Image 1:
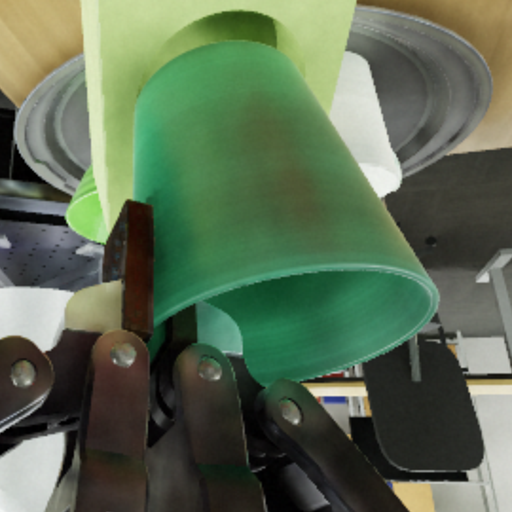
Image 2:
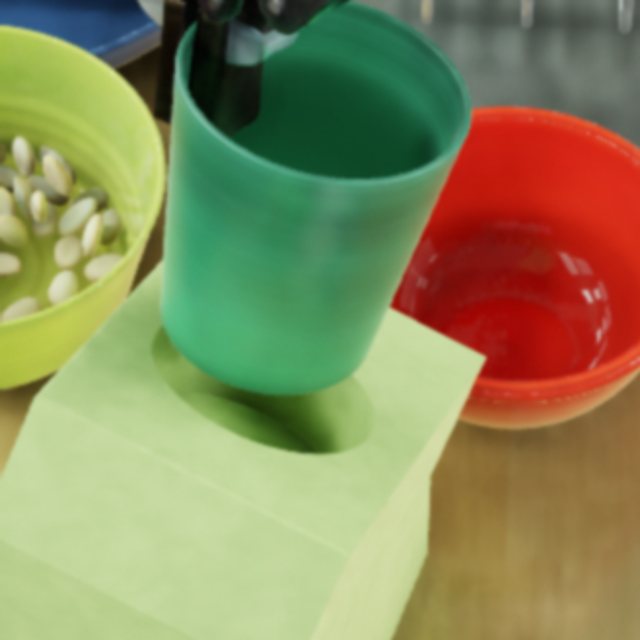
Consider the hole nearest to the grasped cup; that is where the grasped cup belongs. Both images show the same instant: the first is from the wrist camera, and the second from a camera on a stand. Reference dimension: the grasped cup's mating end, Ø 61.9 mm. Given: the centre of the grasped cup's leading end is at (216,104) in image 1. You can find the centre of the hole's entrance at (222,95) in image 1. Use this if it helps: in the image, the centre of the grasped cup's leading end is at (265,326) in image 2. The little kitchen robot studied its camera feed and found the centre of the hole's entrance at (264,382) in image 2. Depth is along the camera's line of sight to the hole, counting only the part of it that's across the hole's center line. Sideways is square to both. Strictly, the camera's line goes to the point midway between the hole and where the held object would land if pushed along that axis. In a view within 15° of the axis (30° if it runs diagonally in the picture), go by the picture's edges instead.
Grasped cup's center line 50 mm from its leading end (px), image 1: (251,230)
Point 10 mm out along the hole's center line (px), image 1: (231,109)
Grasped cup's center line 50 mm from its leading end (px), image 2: (300,183)
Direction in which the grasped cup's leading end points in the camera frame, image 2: [-0.26, 0.75, 0.62]
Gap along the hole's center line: 12.6 mm
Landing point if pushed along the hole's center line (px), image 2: (247,364)
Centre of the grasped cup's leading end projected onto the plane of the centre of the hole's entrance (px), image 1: (205,86)
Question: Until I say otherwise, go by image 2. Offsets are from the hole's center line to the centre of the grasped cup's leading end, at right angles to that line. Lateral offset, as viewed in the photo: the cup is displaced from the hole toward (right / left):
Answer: Left
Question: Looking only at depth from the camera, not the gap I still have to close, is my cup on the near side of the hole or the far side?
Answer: It's on the far side.
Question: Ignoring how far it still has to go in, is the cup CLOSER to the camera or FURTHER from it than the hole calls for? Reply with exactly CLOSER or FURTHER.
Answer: FURTHER
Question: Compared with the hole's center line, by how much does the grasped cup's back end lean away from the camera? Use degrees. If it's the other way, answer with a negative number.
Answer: -14
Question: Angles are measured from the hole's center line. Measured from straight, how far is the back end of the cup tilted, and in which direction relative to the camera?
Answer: 14°, toward the camera
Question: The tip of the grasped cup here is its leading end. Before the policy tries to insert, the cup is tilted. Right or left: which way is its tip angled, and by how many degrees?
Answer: Right, 7 degrees
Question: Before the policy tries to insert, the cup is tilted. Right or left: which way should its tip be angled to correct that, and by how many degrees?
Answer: Left, 7 degrees
